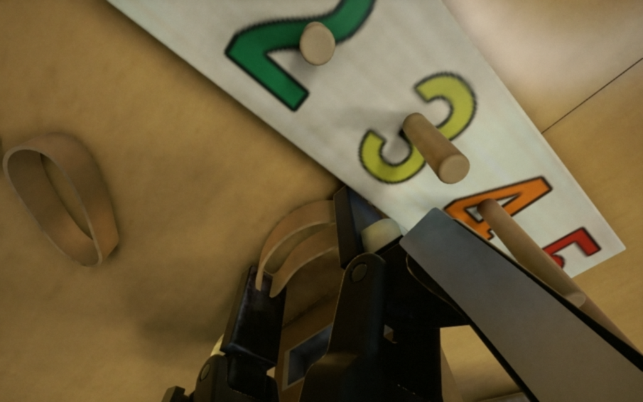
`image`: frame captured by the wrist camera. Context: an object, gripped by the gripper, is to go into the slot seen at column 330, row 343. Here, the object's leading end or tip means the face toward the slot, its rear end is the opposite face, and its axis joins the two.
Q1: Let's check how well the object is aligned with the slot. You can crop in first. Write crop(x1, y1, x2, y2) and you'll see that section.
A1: crop(210, 102, 510, 402)
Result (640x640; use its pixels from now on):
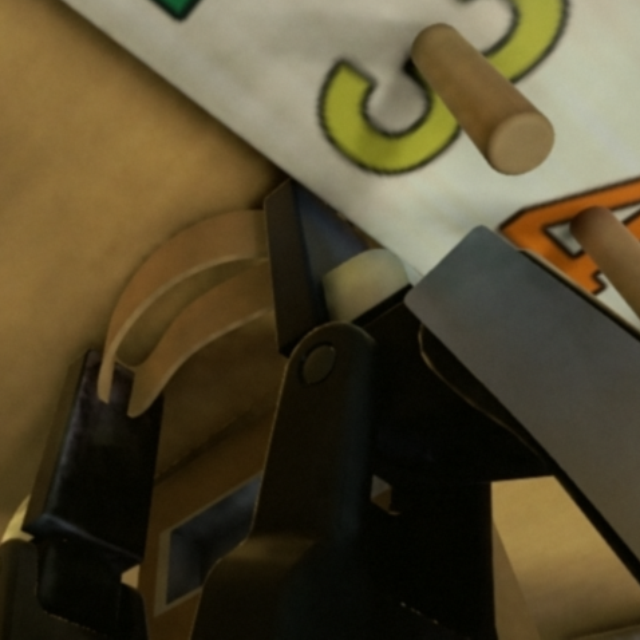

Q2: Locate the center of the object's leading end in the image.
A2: [220, 331]

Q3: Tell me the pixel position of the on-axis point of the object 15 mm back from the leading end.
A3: [162, 292]

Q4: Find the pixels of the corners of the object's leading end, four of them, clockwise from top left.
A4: [138, 373], [315, 235], [325, 277], [132, 421]

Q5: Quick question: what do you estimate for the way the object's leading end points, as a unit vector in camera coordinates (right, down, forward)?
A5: [0.71, 0.57, 0.41]

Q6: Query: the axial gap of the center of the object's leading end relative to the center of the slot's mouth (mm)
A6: 34.4 mm

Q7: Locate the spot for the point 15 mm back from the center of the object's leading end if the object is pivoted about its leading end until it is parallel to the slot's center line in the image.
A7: [162, 292]

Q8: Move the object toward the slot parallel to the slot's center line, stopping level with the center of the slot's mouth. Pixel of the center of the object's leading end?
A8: [332, 408]

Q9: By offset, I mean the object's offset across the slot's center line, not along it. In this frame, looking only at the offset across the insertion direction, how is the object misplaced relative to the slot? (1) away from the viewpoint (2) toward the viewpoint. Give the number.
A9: 2

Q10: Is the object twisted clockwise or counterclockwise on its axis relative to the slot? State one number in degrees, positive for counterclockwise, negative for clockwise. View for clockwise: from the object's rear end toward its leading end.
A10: 0

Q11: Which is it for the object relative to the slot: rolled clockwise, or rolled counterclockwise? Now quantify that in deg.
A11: 0°

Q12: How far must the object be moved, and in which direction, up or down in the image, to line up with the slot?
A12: 27.2 mm down

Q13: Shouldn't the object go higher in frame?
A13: No
